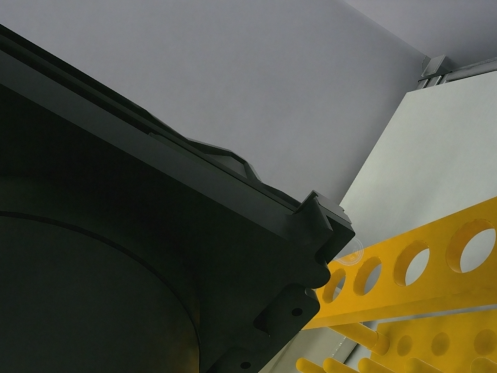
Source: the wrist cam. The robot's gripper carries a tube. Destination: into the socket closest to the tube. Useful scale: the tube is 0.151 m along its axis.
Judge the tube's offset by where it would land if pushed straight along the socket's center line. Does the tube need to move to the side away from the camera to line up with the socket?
Yes
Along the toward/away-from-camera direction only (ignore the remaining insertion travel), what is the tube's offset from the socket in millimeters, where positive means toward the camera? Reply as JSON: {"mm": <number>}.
{"mm": 1.9}
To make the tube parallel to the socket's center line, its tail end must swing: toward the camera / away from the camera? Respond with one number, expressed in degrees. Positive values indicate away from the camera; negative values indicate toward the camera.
12
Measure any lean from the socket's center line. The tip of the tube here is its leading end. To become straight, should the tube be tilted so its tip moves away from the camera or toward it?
It should be tilted so its tip moves toward the camera.
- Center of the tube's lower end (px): (358, 256)
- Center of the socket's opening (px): (366, 275)
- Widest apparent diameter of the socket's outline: 43 px
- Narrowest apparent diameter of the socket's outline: 21 px
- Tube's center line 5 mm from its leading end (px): (351, 252)
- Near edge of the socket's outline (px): (376, 281)
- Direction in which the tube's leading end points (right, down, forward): [0.81, 0.47, 0.34]
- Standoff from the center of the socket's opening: 9.8 mm
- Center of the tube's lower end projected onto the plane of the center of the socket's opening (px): (374, 265)
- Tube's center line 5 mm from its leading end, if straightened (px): (350, 251)
